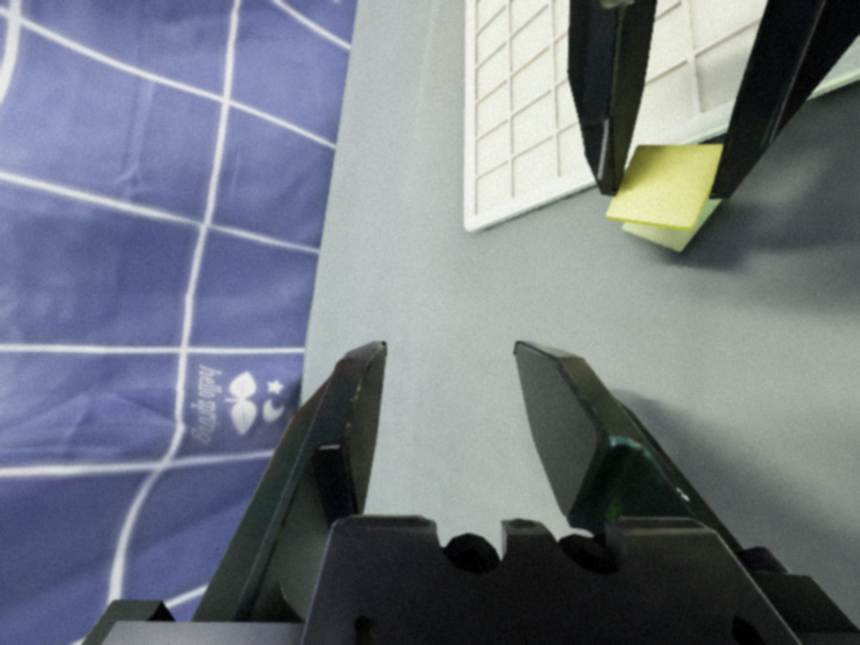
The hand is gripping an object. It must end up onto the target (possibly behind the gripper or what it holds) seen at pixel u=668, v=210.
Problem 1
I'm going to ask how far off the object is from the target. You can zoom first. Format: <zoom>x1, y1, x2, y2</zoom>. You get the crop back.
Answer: <zoom>600, 100, 840, 340</zoom>
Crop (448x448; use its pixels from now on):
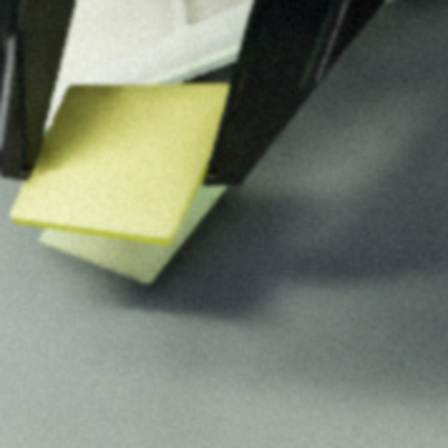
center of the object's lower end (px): (117, 164)
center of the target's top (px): (127, 206)
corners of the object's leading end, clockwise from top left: (70, 92), (246, 93), (169, 246), (11, 223)
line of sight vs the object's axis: 26.1°
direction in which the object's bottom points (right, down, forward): [0.64, 0.12, 0.76]
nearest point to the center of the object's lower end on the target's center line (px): (87, 148)
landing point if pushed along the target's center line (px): (154, 221)

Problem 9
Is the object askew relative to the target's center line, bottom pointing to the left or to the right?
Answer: left

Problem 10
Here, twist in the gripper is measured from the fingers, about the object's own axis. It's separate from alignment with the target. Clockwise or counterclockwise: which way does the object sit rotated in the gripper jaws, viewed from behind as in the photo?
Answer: Clockwise

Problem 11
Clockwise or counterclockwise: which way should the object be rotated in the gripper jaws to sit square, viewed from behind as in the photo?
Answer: Counterclockwise

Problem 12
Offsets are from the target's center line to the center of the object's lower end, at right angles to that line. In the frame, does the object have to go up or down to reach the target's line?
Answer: It has to go up in the frame.

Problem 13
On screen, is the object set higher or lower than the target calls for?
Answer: lower

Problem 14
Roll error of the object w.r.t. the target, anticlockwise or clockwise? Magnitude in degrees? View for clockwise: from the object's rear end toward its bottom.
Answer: 12.7° anticlockwise
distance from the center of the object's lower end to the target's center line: 7 mm
